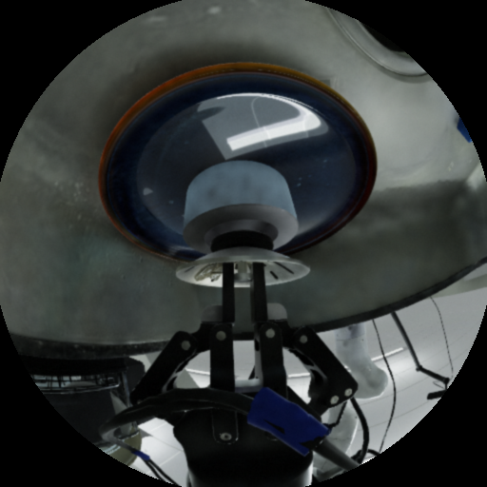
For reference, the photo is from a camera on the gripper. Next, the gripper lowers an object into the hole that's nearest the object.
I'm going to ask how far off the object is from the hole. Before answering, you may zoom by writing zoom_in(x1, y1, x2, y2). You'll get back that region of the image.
zoom_in(170, 150, 340, 320)
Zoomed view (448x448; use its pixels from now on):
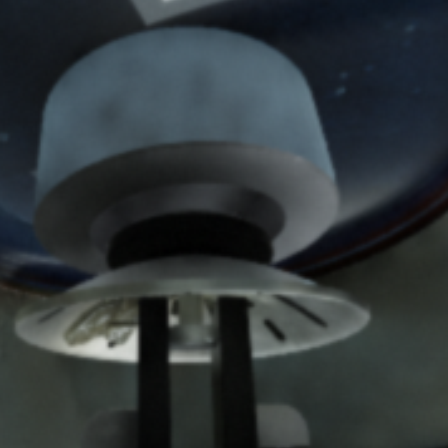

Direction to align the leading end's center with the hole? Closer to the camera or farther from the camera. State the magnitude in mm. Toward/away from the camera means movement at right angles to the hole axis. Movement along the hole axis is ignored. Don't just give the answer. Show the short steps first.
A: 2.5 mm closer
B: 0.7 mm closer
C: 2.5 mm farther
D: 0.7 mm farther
Leading end at [189, 238], hole at [188, 233]
Gap along the axis ≈ 2.4 mm
Pushed straight in, it lands at [188, 229]
Its miss has a component of 4.1 px closer to the camera
Scale that way ≈ 1.61 px/mm
Offset = 4.1 / 1.61 = 2.5 mm
Answer: C

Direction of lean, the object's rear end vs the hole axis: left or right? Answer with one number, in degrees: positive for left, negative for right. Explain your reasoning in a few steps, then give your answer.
Leading end at [189, 238]
20 mm back along its center line: [191, 314]
If it were straight, that would be at [196, 314]
The difference has a component of 4.7 px left
At about 4.16 px/mm, that's 4.7 / 4.16 = 1.1 mm
Its rear end leans asin(1.1 / 20) = 3° that way, so its leading end points right
Answer: 3

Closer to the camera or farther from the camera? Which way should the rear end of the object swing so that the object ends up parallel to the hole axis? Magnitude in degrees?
1° closer
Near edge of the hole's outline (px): [184, 183]
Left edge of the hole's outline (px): [92, 242]
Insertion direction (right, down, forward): [-0.09, -0.92, 0.39]
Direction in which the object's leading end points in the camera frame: [-0.03, -0.93, 0.37]
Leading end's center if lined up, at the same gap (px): [189, 242]
